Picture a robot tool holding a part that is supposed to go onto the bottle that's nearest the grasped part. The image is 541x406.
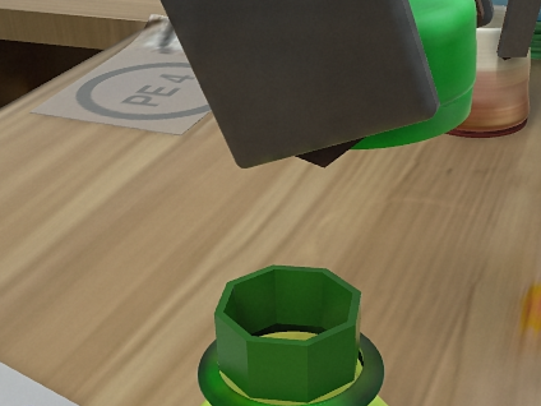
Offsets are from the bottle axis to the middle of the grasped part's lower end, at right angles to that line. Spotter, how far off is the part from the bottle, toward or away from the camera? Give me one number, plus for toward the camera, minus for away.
-1 mm
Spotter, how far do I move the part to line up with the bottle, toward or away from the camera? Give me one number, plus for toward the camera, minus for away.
+1 mm
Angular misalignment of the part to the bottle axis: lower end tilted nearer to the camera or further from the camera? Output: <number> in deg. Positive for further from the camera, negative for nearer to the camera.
0
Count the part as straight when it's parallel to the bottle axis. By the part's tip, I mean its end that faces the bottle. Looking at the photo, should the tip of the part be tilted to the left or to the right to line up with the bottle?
To the left.
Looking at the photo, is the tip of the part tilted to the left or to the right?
To the right.
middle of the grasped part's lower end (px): (367, 109)
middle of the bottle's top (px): (289, 302)
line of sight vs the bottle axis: 57°
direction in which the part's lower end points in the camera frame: [0.08, 0.82, 0.57]
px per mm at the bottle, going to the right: 6.1
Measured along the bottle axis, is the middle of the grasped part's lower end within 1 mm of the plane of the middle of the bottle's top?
no
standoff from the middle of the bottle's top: 32 mm
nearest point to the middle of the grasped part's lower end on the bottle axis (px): (284, 112)
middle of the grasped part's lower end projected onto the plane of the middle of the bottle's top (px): (361, 298)
